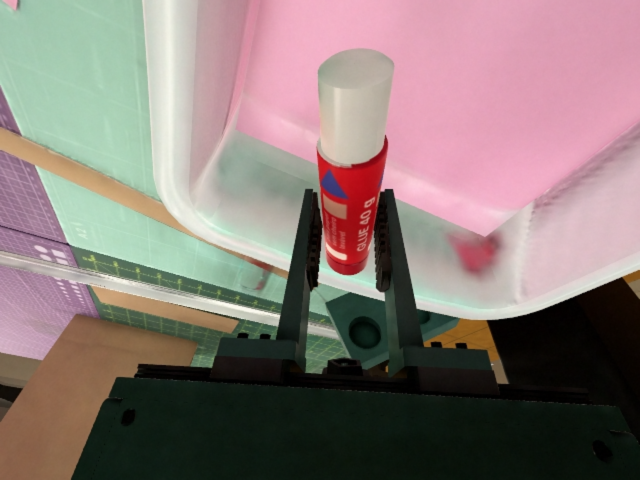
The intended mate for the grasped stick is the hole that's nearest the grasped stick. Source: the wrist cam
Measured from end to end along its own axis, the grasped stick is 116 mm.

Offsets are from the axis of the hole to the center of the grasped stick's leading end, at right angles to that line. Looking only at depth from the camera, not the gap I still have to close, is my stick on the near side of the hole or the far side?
It's on the far side.
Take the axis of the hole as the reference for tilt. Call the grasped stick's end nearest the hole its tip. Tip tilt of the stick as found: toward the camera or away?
As found, the tip is tilted 9° away from the camera.
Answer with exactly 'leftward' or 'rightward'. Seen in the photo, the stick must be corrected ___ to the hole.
rightward
